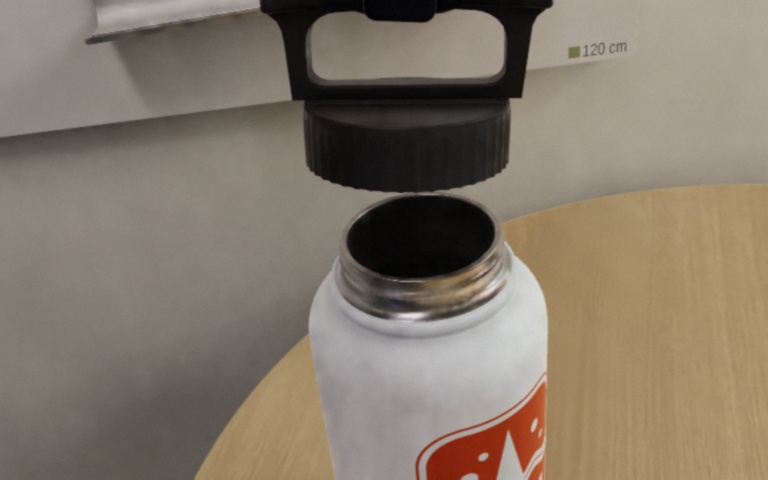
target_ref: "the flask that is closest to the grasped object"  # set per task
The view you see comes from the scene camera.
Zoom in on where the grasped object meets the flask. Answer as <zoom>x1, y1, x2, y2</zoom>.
<zoom>210, 0, 600, 390</zoom>
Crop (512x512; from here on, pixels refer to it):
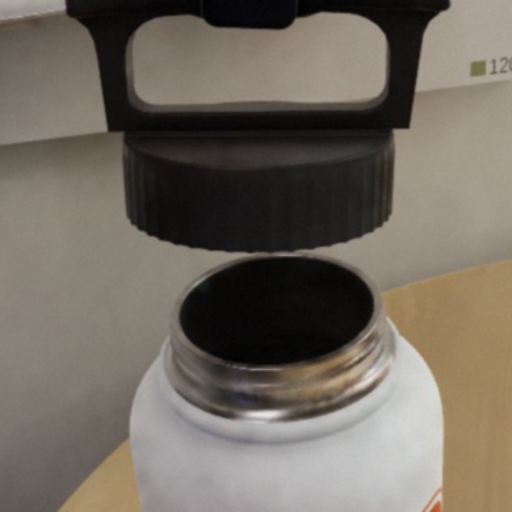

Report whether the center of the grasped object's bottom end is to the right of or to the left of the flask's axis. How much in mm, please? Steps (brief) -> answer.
Bottom at x=258, y=208, flask at x=275, y=305
Gap along the axis ≈ 29.9 mm
Pushed straight on, it lands at x=266, y=304
Its miss has a component of 8.3 px to the left
Scale that way ≈ 3.68 px/mm
Offset = 8.3 / 3.68 = 2.3 mm
Answer: left, 2.3 mm

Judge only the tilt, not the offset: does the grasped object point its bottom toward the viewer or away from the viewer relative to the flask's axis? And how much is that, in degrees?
toward, 11°

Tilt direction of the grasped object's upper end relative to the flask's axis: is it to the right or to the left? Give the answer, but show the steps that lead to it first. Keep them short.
Bottom at x=258, y=208
30 mm back along its center line: x=257, y=92
If it were straight, that would be at x=249, y=100
The difference has a component of 9.0 px to the right
At about 4.08 px/mm, that's 9.0 / 4.08 = 2.2 mm
Its upper end leans asin(2.2 / 30) = 4° that way, so its bottom points to the left
Answer: right

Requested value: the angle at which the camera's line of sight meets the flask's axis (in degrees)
56°

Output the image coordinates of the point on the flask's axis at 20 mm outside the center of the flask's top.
x=270, y=242
